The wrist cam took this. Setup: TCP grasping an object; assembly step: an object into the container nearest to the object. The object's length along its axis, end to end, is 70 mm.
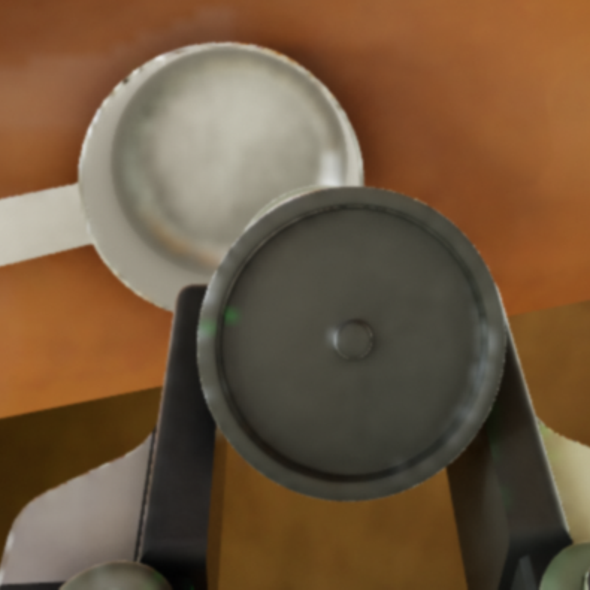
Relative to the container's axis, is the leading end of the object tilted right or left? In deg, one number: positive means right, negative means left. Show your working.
Leading end at (323, 276)
50 mm back along its center line: (341, 314)
If it were straight, that would be at (339, 395)
The difference has a component of 3.3 px right
At about 8.02 px/mm, that's 3.3 / 8.02 = 0.4 mm
Its tail end leans asin(0.4 / 50) = 0° that way
So: 0

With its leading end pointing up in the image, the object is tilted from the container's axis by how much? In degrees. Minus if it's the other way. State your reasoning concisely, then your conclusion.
Leading end at (323, 276)
50 mm back along its center line: (341, 314)
If it were straight, that would be at (339, 395)
The difference has a component of 77.6 px up in the image
At about 7.72 px/mm, that's 77.6 / 7.72 = 10.1 mm
Its tail end leans asin(10.1 / 50) = 12° that way, so its leading end points down in the image
So: -12

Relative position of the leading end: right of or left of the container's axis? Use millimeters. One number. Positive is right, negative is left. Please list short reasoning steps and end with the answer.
Leading end at (323, 276), container at (222, 184)
Gap along the axis ≈ 12.6 mm
Pushed straight in, it lands at (320, 257)
Its miss has a component of 97.2 px right
Scale that way ≈ 5.18 px/mm
Offset = 97.2 / 5.18 = 18.8 mm
So: 18.8

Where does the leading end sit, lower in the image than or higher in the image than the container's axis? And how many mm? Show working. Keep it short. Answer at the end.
Leading end at (323, 276), container at (222, 184)
Gap along the axis ≈ 12.6 mm
Pushed straight in, it lands at (320, 257)
Its miss has a component of 75.3 px down in the image
Scale that way ≈ 5.04 px/mm
Offset = 75.3 / 5.04 = 14.9 mm
So: Lower, 14.9 mm
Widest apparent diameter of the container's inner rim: 277 px
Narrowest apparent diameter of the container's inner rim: 268 px
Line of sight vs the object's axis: 6 degrees
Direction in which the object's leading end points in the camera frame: [-0.10, 0.09, 0.99]
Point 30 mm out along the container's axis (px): (208, 220)
